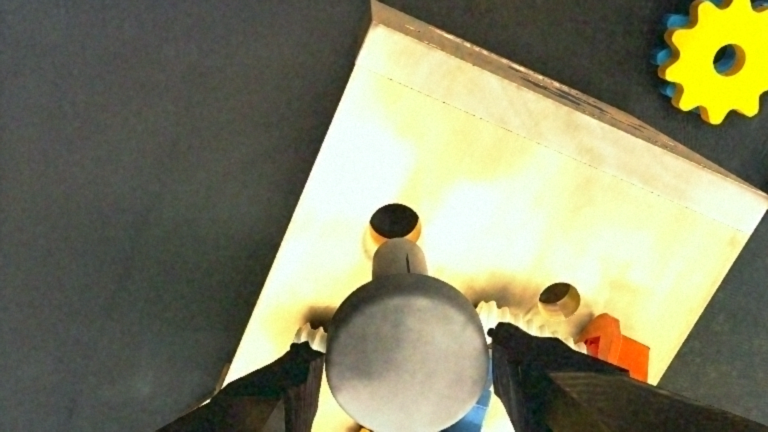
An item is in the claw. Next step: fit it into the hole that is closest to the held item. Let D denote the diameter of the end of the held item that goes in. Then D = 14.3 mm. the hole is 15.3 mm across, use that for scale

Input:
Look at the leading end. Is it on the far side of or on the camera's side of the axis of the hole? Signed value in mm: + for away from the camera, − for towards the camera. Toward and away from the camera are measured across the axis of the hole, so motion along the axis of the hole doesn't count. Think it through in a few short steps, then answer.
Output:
Leading end at [399, 262], hole at [394, 228]
Gap along the axis ≈ 19.4 mm
Pushed straight in, it lands at [396, 236]
Its miss has a component of 7.6 px away from the camera
Scale that way ≈ 3.24 px/mm
Offset = 7.6 / 3.24 = 2.3 mm
Answer: 2.3
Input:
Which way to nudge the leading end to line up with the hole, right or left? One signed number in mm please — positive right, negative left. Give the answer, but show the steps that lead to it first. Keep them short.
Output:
Leading end at [399, 262], hole at [394, 228]
Gap along the axis ≈ 19.4 mm
Pushed straight in, it lands at [396, 236]
Its miss has a component of 1.0 px right
Scale that way ≈ 3.46 px/mm
Offset = 1.0 / 3.46 = 0.3 mm
Answer: -0.3
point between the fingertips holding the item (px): [406, 350]
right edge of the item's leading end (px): [425, 259]
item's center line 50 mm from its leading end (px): [406, 357]
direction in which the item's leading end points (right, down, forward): [-0.01, -0.32, 0.95]
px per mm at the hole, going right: 3.5
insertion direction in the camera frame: [-0.02, -0.33, 0.94]
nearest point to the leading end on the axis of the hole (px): [397, 253]
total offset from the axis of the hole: 2.3 mm
